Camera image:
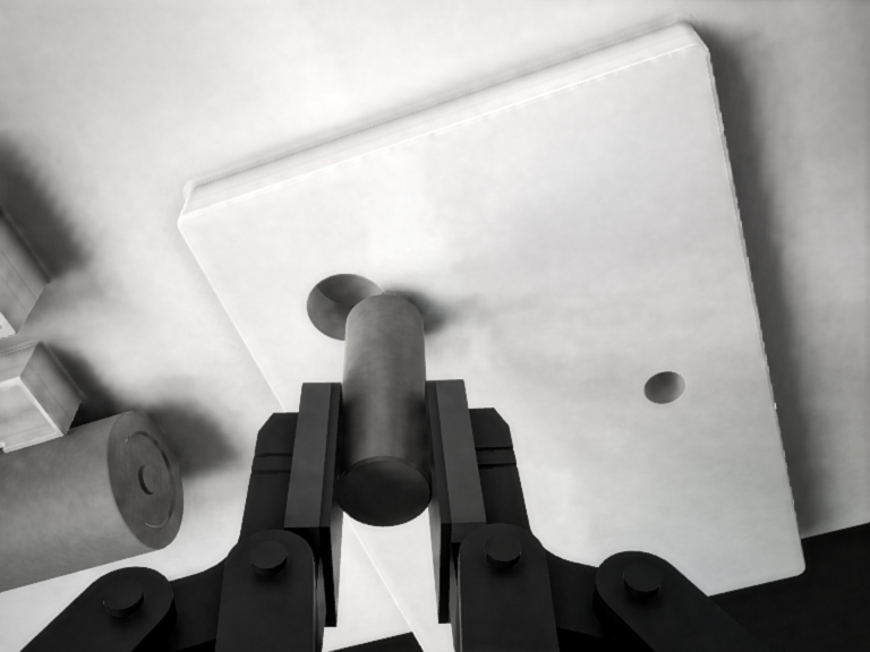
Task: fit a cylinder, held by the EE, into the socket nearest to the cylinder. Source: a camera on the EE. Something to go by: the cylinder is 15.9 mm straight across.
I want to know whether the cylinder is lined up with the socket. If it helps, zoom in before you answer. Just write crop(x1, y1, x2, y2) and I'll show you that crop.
crop(190, 270, 560, 640)
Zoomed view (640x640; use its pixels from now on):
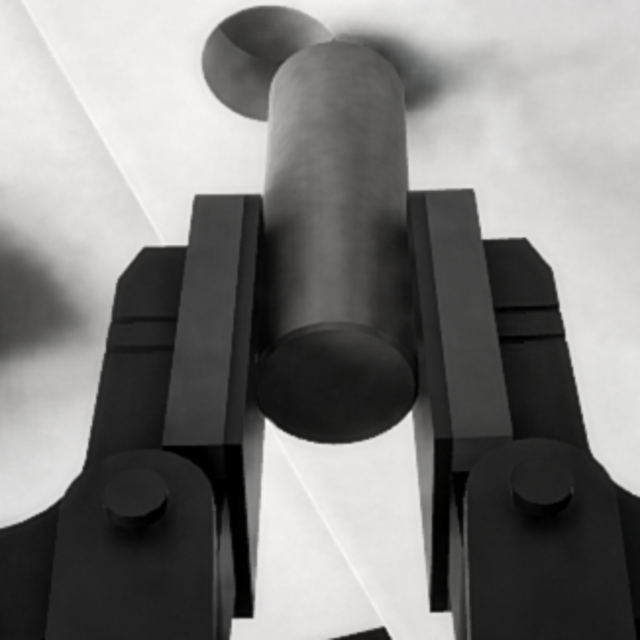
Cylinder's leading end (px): [337, 95]
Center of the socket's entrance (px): [272, 65]
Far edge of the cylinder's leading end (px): [332, 150]
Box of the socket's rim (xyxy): [202, 6, 343, 122]
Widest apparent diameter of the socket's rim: 141 px
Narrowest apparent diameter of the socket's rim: 115 px
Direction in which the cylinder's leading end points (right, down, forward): [-0.04, -0.56, 0.83]
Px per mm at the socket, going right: 8.4
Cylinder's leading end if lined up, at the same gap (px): [271, 83]
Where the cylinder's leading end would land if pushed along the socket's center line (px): [337, 78]
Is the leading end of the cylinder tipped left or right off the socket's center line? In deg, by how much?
Left, 1°
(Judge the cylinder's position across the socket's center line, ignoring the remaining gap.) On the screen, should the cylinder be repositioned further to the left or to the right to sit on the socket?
It should be repositioned further to the left.
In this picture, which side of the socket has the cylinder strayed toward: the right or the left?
It has strayed toward the right.
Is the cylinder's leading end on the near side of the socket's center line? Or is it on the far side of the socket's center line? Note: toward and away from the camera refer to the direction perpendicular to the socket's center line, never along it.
Far side
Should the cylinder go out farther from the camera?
No
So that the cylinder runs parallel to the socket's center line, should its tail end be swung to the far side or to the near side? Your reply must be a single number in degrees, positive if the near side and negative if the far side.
-1
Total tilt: 2°
